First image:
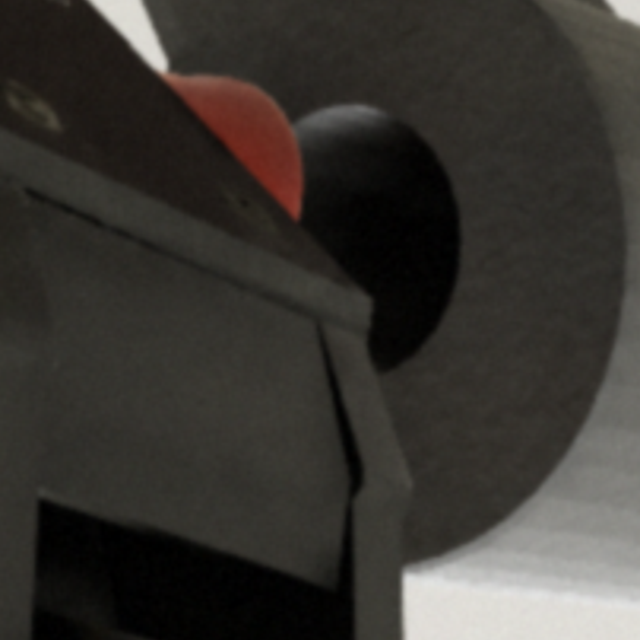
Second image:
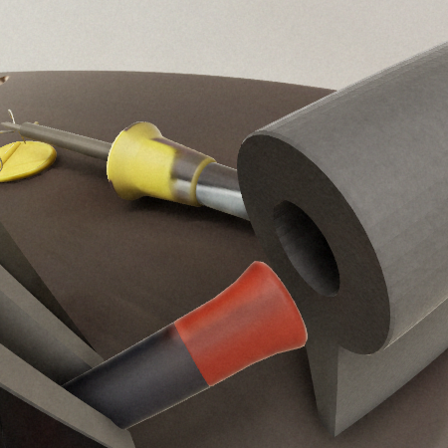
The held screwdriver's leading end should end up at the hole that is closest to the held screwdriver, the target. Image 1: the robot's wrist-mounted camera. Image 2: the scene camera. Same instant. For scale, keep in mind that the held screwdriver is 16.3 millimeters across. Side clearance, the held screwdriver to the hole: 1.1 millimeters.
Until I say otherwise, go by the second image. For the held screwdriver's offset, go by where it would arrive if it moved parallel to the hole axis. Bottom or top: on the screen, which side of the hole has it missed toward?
bottom

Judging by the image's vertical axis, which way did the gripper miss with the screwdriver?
Down

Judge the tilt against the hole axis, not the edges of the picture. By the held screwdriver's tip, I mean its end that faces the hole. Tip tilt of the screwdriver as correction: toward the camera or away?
As correction, the tip should be tilted 5° away from the camera.

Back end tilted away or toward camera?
away
